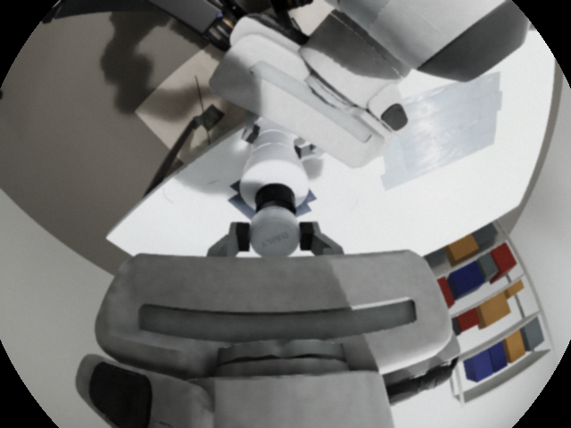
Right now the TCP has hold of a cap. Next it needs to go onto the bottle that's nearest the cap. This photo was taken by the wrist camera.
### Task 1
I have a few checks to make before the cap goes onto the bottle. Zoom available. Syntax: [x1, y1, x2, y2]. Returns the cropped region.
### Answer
[220, 170, 320, 270]
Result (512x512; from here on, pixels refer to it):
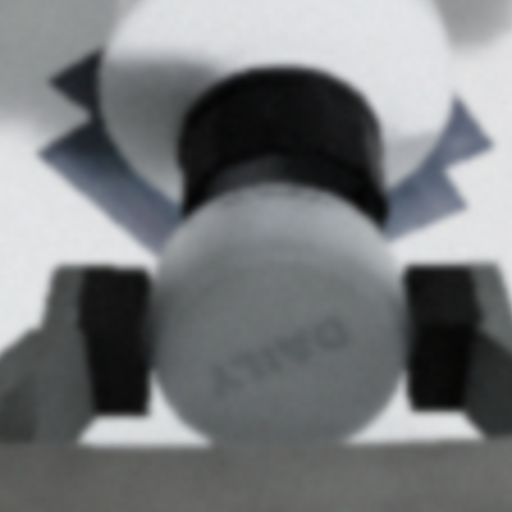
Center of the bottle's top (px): [284, 223]
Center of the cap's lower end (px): [277, 299]
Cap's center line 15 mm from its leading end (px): [278, 347]
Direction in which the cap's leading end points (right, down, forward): [-0.06, -0.42, 0.91]
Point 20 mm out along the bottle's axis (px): [288, 320]
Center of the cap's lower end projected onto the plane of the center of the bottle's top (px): [274, 241]
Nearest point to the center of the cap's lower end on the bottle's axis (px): [287, 281]

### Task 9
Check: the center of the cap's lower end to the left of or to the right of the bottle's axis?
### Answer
Left

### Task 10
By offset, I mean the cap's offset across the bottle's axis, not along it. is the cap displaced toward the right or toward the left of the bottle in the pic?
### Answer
toward the left

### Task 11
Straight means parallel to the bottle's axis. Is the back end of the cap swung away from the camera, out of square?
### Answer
No

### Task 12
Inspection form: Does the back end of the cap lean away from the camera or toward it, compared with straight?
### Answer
The back end leans 23° toward the camera.

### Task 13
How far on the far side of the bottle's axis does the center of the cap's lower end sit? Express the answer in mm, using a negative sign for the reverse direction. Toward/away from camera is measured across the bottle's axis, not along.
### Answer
+4

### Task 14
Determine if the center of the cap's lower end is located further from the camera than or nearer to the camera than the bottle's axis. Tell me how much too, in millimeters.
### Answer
Further, 4 mm
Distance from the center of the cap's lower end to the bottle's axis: 5 mm
